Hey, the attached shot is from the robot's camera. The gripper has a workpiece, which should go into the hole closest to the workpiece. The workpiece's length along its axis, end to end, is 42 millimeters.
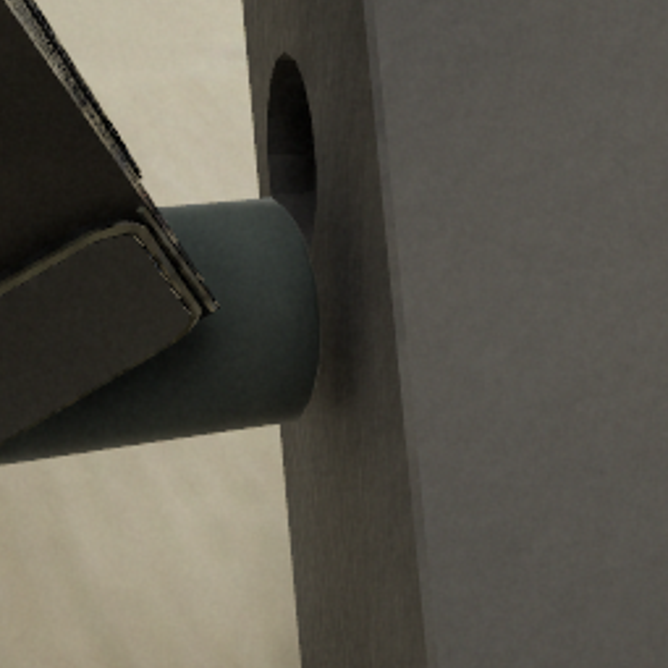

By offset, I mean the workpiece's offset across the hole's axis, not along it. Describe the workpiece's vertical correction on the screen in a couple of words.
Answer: Move it up
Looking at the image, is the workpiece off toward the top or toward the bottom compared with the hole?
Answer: It's off toward the bottom of the image.
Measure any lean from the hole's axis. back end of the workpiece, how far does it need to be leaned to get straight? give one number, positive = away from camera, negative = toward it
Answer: +6.5°
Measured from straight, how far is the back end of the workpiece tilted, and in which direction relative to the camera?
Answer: 6.5°, toward the camera
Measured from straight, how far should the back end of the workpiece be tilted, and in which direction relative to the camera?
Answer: 6.5°, away from the camera
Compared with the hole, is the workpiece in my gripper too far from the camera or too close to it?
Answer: It's too close to the camera.
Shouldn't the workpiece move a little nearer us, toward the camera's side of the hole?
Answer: No
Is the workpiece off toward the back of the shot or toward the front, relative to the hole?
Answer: Toward the front
